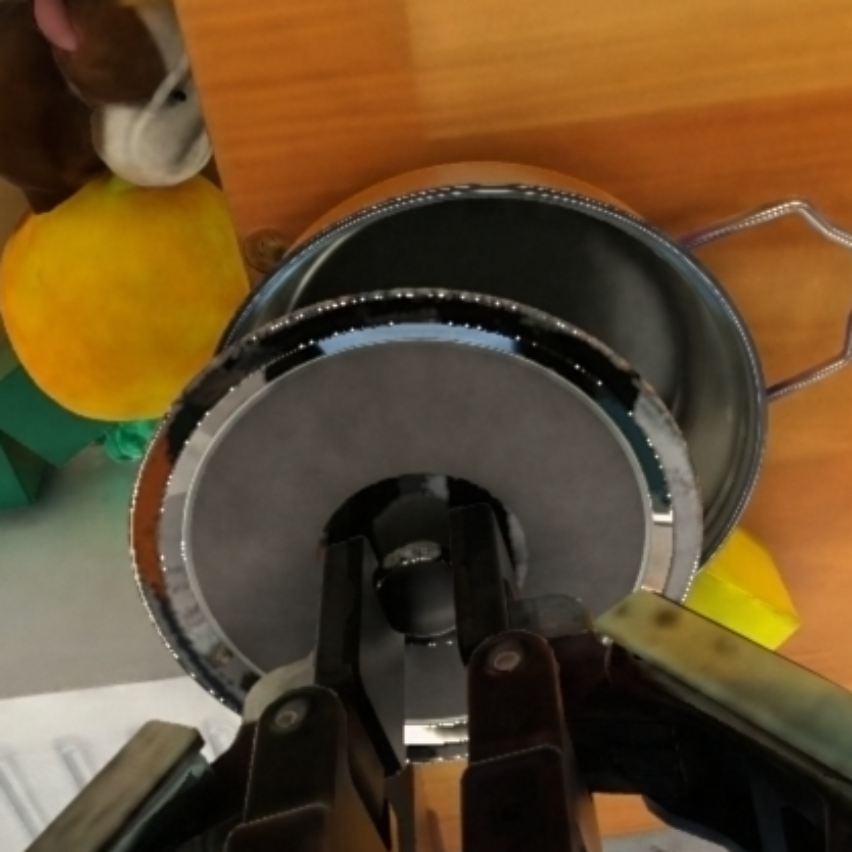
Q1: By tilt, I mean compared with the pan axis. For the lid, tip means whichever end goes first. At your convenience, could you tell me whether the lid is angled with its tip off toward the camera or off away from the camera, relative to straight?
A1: Away
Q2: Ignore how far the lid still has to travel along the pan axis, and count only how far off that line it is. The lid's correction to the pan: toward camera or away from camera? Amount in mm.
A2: Toward camera, 12.8 mm.
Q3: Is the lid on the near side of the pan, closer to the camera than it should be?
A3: No
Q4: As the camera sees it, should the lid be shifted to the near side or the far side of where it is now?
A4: the near side
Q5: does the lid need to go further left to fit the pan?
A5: no
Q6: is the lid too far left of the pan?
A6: yes
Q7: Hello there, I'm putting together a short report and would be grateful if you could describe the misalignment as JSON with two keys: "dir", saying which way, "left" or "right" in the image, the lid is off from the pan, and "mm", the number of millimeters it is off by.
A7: {"dir": "left", "mm": 12.7}
